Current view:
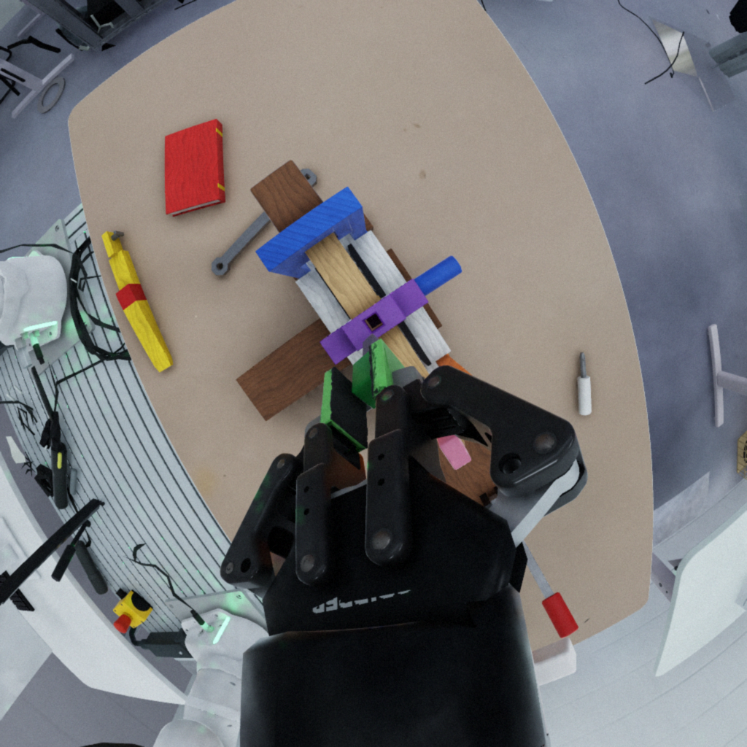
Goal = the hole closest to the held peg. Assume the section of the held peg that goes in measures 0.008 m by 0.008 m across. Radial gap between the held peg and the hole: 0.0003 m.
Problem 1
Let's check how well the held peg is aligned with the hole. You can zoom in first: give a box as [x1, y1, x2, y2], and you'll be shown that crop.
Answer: [330, 290, 430, 390]
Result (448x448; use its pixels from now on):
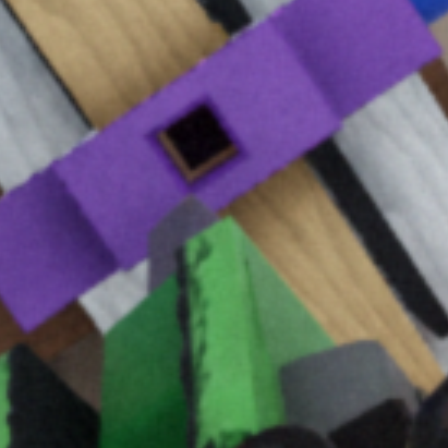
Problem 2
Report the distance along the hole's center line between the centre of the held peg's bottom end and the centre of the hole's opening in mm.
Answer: Can't tell exactly from nearly end-on: probably 2 to 26 mm. A look from the side would help.
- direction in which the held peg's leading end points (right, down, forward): [-0.02, -0.56, 0.83]
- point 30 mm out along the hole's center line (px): x=194, y=162
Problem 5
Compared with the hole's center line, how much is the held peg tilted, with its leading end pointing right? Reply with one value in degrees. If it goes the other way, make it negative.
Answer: -1.7
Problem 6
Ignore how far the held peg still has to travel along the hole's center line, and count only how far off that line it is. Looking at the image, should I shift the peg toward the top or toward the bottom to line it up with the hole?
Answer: Shift it toward the top of the image.
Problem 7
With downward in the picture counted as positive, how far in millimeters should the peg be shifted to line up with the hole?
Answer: -8.3 mm
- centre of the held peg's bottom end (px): x=190, y=215
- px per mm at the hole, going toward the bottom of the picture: 7.4
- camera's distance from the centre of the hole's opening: 22.3 cm
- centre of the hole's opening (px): x=196, y=145
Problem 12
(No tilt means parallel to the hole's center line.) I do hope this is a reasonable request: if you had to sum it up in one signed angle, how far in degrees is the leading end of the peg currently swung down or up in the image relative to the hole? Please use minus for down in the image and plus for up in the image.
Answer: +22.4°
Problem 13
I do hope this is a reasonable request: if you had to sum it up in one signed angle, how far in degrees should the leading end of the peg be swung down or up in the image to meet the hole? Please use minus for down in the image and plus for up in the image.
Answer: -22.4°
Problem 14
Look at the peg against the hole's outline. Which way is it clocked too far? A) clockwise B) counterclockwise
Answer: B
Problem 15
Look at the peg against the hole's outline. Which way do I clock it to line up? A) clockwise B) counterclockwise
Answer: A
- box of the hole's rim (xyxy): [149, 98, 244, 193]
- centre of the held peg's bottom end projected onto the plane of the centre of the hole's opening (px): x=191, y=206
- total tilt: 22.4°
